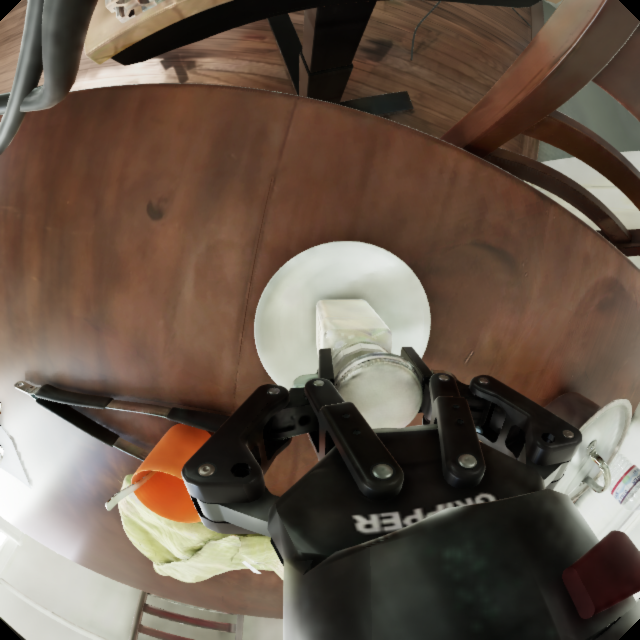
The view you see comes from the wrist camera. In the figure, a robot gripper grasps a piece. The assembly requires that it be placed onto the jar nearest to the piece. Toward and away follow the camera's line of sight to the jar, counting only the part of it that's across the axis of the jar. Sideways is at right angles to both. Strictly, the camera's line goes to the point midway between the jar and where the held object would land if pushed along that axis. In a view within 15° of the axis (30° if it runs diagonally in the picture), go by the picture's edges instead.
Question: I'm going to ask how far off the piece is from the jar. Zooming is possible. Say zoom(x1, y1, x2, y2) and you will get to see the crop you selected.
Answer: zoom(300, 330, 450, 480)
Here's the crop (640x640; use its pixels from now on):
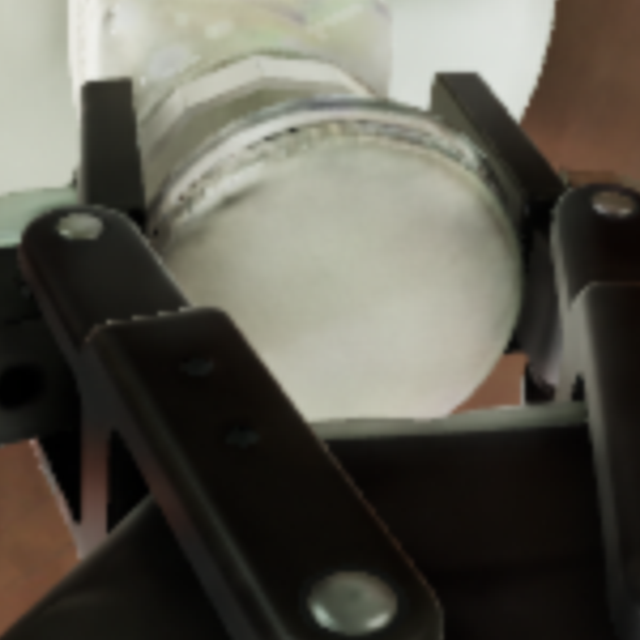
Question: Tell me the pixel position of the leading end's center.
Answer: (322, 267)
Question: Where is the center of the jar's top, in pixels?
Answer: (273, 215)
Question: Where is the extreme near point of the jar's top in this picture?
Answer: (221, 89)
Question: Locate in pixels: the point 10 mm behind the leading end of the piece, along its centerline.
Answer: (338, 317)
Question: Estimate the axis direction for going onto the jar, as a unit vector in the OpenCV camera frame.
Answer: [-0.06, -0.31, 0.95]
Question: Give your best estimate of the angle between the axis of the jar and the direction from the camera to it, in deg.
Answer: 32°
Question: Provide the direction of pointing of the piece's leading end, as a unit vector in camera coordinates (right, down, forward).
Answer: [0.00, -0.32, 0.95]
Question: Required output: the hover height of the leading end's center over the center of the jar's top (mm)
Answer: 17.4 mm
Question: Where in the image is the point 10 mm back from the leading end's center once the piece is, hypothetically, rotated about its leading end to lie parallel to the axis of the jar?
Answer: (343, 315)
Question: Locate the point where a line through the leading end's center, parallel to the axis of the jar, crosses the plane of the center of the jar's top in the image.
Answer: (291, 195)
